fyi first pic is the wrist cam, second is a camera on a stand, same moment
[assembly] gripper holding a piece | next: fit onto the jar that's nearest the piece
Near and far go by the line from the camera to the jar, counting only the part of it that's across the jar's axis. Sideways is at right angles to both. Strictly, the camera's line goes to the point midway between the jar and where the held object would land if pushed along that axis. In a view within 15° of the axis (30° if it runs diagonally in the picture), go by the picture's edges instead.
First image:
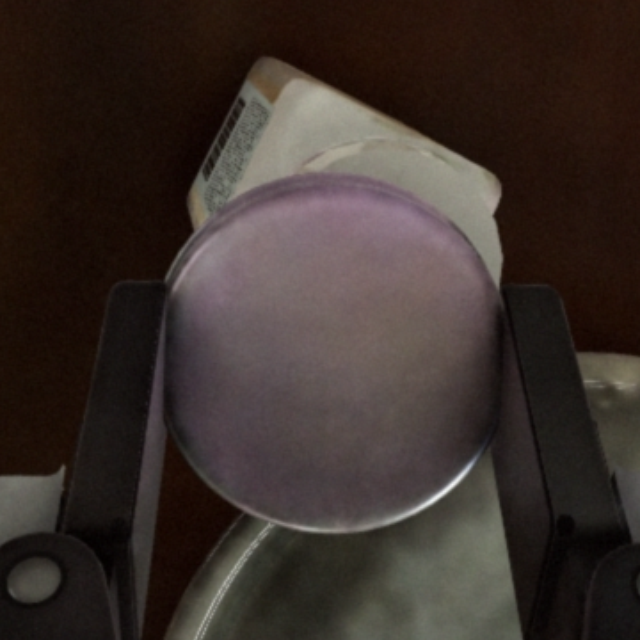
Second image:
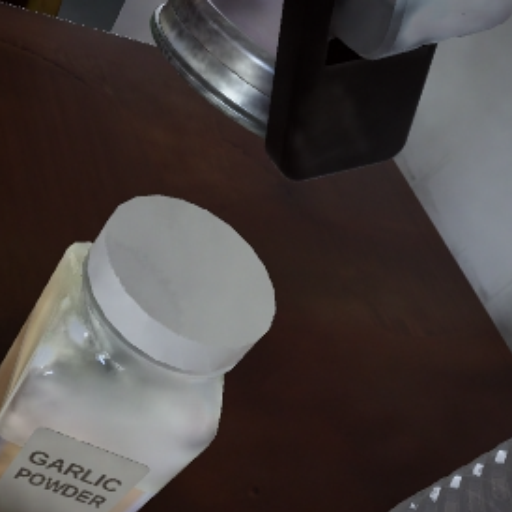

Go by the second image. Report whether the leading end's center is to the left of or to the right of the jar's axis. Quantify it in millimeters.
10.5 mm left
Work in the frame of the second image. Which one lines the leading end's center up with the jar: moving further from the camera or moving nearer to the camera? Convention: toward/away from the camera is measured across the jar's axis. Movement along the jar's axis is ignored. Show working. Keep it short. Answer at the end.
The second image: leading end at (258, 84), jar at (194, 266)
The first image: leading end at (329, 344), jar at (383, 270)
Let g be the gap along the axis, d the offset away from the second image's camera, and s the offset to the right in the second image
s ≈ -10.5 mm
In the second image it looks 32.4 mm out along the axis: 0.79 g + 0.61 d + 0.03 s = 32.4
In the first image it looks 2.8 mm out along the axis: 0.31 g - 0.94 d - 0.09 s = 2.8
Solving: g = 34.2 mm, d = 9.3 mm
Answer: Nearer
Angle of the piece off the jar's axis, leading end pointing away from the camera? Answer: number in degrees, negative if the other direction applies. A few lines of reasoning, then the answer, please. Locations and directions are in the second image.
If it were straight, the piece would be seen about 66° from end-on
It's seen about 72° from end-on
Its rear end leans 72 - 66 = 6° further from the camera, so its leading end points nearer to the camera
Answer: -6
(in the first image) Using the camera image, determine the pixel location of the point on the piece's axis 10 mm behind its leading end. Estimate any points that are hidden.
(334, 364)
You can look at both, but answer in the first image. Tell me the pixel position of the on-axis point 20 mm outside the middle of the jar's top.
(412, 304)
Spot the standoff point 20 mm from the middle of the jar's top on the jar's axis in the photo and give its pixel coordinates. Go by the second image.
(247, 197)
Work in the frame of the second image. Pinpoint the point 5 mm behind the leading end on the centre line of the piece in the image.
(274, 60)
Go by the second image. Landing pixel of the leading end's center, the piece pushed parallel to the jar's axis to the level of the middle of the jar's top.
(168, 213)
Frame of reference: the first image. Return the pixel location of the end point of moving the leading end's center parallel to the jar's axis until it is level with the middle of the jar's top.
(295, 278)
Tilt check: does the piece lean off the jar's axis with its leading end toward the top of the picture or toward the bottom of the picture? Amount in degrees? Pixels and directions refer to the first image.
4° down
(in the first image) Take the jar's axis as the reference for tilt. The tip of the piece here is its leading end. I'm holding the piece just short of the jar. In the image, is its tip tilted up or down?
Down
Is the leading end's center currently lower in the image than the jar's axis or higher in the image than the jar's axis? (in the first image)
Lower
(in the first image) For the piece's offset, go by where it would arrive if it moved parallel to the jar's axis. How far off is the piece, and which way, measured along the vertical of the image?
0.7 mm toward the bottom
